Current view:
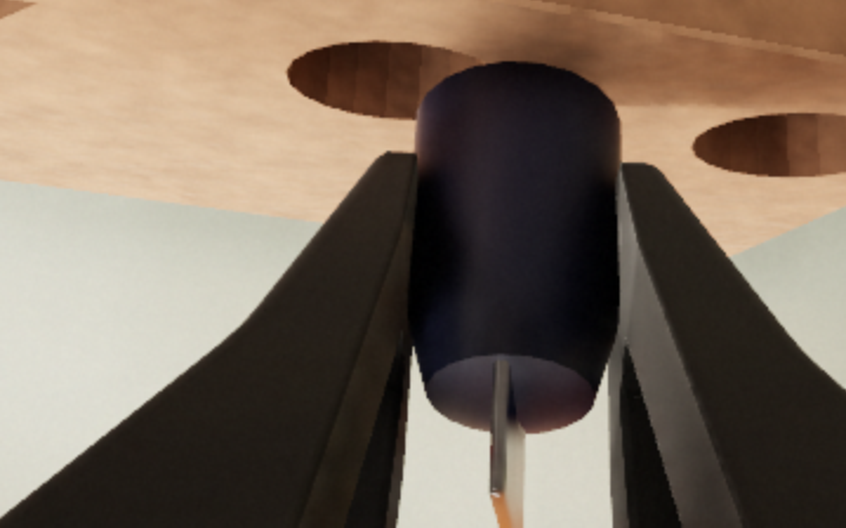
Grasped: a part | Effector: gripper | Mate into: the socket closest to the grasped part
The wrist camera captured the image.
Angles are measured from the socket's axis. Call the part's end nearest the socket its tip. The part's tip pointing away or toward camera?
away

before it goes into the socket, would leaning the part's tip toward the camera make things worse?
no

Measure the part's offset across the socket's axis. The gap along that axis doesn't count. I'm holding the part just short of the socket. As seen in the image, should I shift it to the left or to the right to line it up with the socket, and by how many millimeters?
To the left, 11.1 mm

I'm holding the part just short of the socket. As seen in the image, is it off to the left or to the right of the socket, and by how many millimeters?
To the right, 11.1 mm

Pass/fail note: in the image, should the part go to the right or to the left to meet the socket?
To the left
